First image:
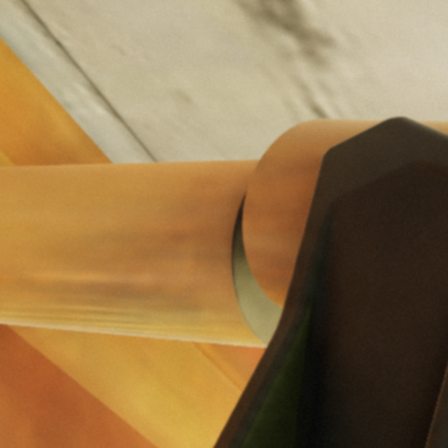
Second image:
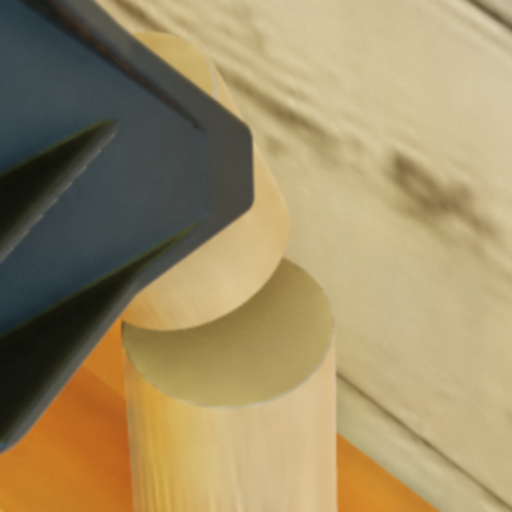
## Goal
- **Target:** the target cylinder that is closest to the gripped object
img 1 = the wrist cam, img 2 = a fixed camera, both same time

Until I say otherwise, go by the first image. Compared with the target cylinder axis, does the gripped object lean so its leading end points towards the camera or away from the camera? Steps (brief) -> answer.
If it were straight, the gripped object would be seen about 58° from end-on
It's seen about 42° from end-on
Its back end leans 58 - 42 = 16° towards the camera, so its leading end points away from the camera
Final answer: away
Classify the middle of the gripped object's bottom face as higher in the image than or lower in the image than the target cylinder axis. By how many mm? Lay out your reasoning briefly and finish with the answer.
Leading end at (322, 217), target cylinder at (290, 253)
Gap along the axis ≈ 9.4 mm
Pushed straight on, it lands at (269, 217)
Its miss has a component of 35.7 px up in the image
Scale that way ≈ 6.54 px/mm
Offset = 35.7 / 6.54 = 5.5 mm
Final answer: higher, 5.5 mm
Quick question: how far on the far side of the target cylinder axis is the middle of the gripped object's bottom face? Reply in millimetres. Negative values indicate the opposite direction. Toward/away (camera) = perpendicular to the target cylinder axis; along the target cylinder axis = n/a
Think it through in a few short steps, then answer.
The first image: leading end at (322, 217), target cylinder at (290, 253)
The second image: leading end at (190, 245), target cylinder at (227, 324)
Let g be the gap along the axis, d the offset away from the first image's camera, and s the offset downward in the first image
s ≈ -5.5 mm
In the first image it looks 4.4 mm out along the axis: 0.83 g + 0.55 d + 0.01 s = 4.4
In the second image it looks -4.7 mm across the axis (right is positive): 0.98 d - 0.22 s = -4.7
Solving: g = 9.4 mm, d = -6.0 mm
Final answer: -6.0
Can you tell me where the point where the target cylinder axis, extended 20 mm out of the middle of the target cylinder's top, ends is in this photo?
(405, 257)
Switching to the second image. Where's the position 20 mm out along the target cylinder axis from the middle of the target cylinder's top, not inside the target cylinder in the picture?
(223, 228)
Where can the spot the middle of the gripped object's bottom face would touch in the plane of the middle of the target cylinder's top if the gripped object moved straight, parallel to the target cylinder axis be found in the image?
(192, 289)
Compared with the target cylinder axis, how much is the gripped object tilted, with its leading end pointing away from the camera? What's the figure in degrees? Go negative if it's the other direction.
1
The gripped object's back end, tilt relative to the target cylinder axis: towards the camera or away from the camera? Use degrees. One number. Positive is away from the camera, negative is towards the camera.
-1
